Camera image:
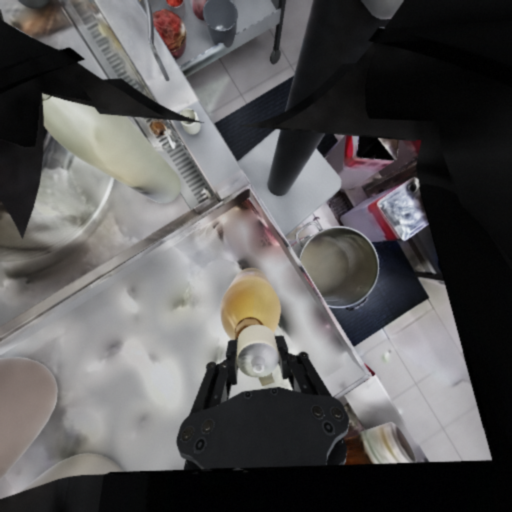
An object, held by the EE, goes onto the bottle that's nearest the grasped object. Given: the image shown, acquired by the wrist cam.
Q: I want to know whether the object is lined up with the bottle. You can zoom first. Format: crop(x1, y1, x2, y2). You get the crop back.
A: crop(200, 300, 300, 400)
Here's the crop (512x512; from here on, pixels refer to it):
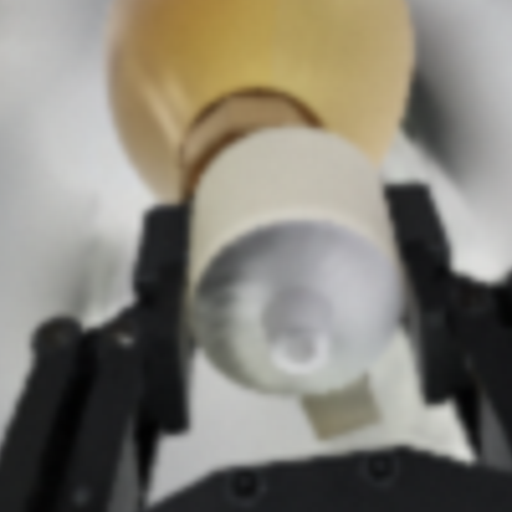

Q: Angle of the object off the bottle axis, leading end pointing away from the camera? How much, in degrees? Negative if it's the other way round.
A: -11.2

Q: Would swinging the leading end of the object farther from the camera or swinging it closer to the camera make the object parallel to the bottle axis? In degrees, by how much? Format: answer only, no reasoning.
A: Farther, 11.2°

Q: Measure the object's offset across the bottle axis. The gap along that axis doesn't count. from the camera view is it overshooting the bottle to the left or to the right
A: to the right

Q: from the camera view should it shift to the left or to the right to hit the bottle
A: to the left

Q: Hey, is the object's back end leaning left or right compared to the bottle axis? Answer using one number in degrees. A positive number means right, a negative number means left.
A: 0.1

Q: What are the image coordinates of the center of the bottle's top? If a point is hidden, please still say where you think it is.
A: (254, 198)

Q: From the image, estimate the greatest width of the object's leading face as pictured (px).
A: 194 px

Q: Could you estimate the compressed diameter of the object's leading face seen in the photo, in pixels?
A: 167 px

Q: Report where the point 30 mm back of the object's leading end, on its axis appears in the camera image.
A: (299, 344)

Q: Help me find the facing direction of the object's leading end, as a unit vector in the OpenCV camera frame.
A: [-0.05, -0.21, 0.98]

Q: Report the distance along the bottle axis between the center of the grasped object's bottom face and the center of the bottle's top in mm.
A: 4.5 mm

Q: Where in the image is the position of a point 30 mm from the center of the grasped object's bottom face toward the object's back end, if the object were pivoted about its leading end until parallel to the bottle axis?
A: (297, 310)
